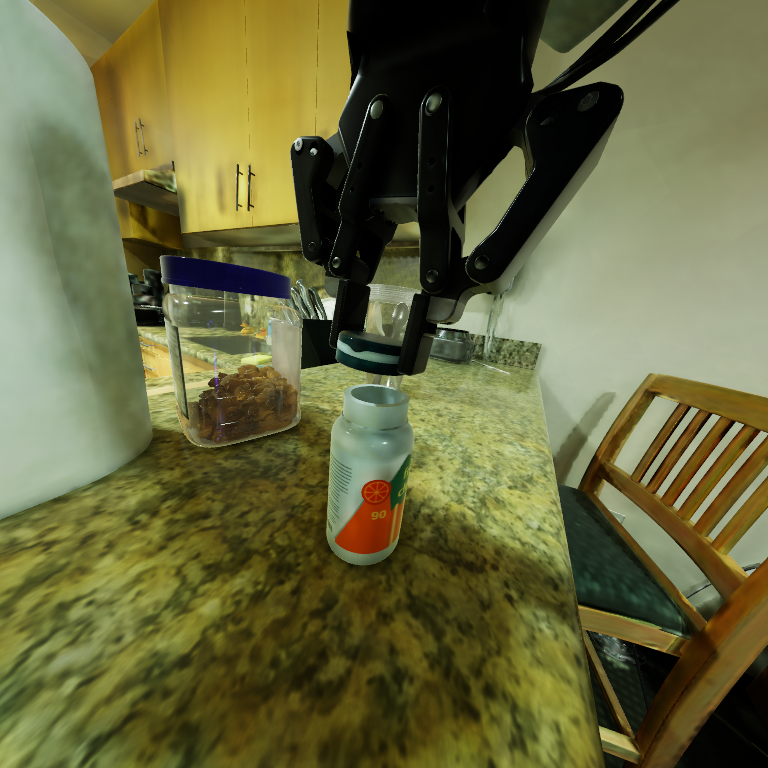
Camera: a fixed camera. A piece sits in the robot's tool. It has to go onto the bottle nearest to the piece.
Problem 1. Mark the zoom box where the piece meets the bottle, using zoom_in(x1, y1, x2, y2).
zoom_in(290, 290, 460, 460)
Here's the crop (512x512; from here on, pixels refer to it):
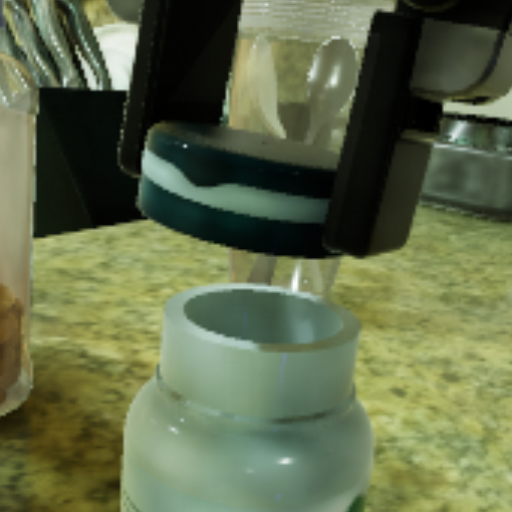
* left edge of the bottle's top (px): (164, 302)
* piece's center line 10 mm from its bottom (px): (259, 169)
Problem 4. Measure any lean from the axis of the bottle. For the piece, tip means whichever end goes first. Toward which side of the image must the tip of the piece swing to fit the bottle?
Right
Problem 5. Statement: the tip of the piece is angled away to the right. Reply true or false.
false
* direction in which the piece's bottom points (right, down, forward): [-0.20, 0.94, 0.29]
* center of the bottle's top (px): (263, 313)
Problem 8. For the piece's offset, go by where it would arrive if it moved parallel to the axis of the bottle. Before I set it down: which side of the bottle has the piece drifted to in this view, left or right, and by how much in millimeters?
Left, 4.5 millimeters
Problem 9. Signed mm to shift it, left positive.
-4.5 mm
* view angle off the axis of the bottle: 71°
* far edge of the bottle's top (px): (265, 284)
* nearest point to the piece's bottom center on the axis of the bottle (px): (274, 221)
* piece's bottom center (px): (249, 223)
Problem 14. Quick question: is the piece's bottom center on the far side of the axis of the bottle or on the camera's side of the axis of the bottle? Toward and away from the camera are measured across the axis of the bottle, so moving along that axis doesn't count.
camera's side
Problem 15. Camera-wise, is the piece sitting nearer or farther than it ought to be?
nearer
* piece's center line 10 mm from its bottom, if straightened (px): (254, 168)
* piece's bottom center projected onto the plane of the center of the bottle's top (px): (239, 316)
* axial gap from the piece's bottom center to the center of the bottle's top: 18.1 mm
